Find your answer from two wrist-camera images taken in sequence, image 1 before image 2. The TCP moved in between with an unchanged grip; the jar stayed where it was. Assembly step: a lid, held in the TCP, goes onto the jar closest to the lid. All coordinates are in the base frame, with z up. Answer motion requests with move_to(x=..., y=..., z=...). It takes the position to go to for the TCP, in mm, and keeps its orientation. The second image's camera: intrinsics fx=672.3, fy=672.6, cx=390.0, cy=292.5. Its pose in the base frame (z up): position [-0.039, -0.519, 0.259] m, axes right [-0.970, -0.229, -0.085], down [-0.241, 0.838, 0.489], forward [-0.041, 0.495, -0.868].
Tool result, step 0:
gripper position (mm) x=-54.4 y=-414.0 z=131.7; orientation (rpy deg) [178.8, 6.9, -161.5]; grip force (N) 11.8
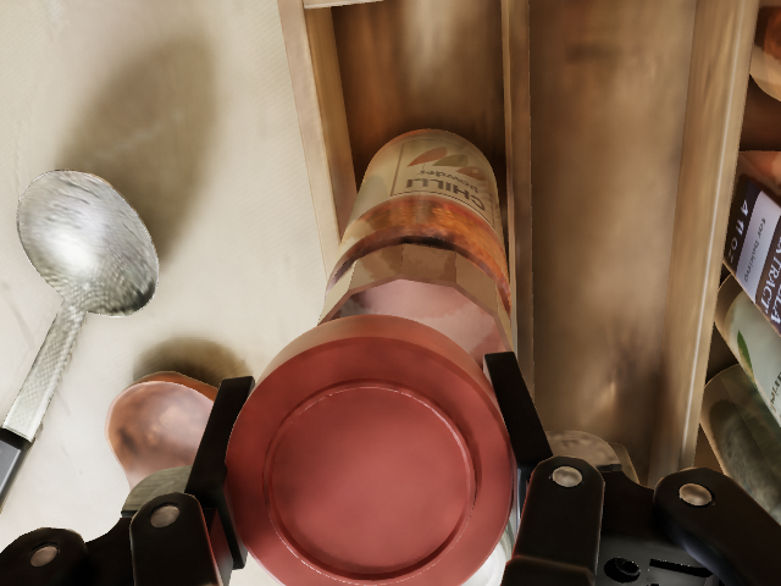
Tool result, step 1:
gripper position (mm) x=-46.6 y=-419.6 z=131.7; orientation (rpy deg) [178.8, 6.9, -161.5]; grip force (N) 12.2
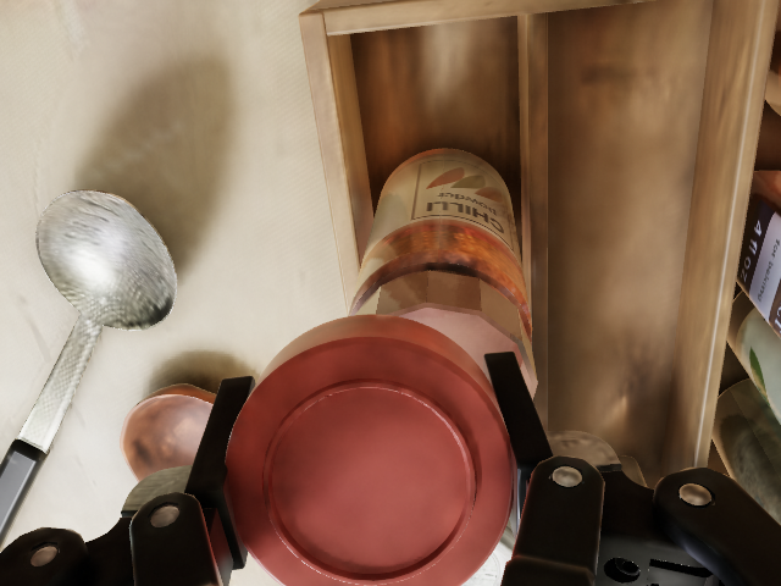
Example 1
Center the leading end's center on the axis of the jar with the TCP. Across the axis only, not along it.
move_to(x=-60.2, y=-418.1, z=131.7)

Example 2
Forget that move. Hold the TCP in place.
move_to(x=-46.6, y=-419.6, z=131.7)
